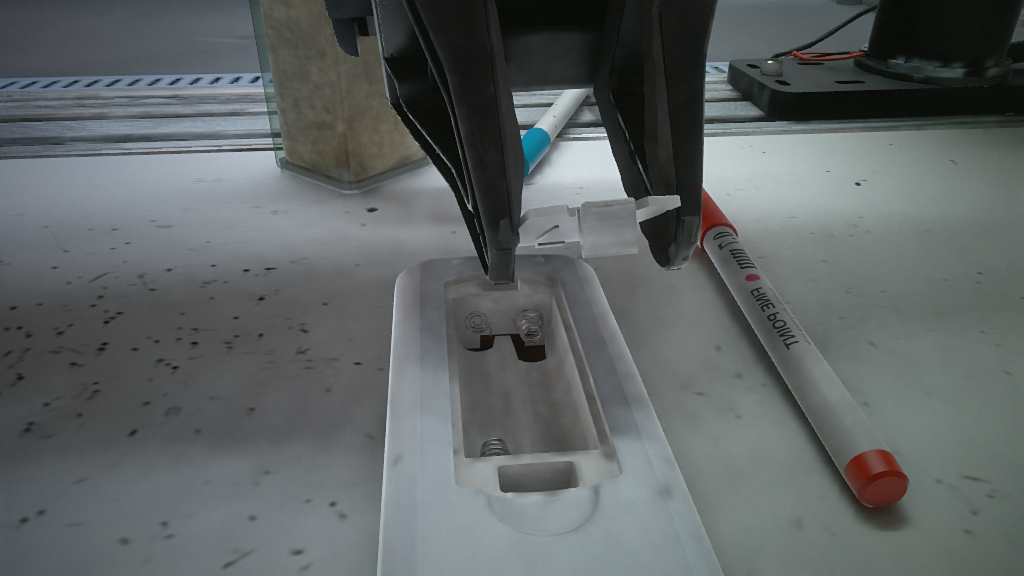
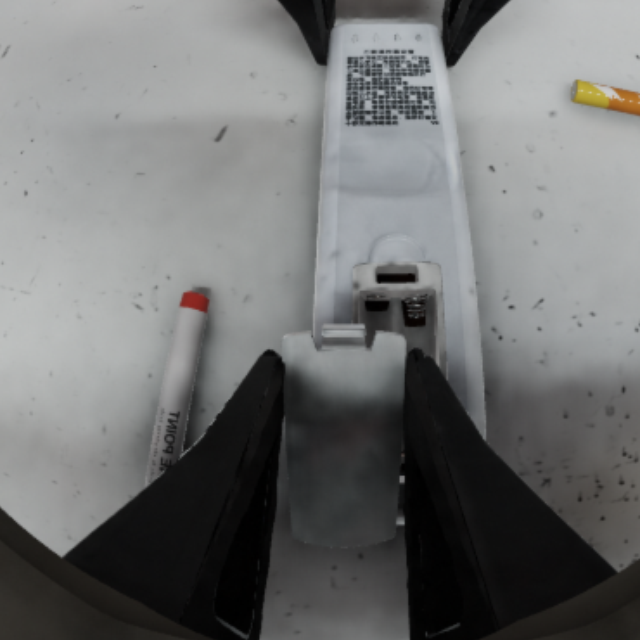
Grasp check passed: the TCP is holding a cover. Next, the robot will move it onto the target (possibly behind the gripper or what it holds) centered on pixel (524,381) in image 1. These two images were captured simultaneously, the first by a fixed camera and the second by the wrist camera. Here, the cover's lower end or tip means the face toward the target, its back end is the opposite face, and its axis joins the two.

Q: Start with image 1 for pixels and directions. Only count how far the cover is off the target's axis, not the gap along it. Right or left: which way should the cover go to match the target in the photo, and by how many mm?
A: Left, 13 mm

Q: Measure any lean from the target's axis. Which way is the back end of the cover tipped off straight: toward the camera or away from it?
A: The back end is tipped away from the camera.

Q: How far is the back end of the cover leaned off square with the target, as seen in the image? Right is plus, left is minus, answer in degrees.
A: -9°

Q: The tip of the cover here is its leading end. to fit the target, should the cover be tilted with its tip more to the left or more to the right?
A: left

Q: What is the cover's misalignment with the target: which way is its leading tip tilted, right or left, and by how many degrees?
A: Right, 9 degrees
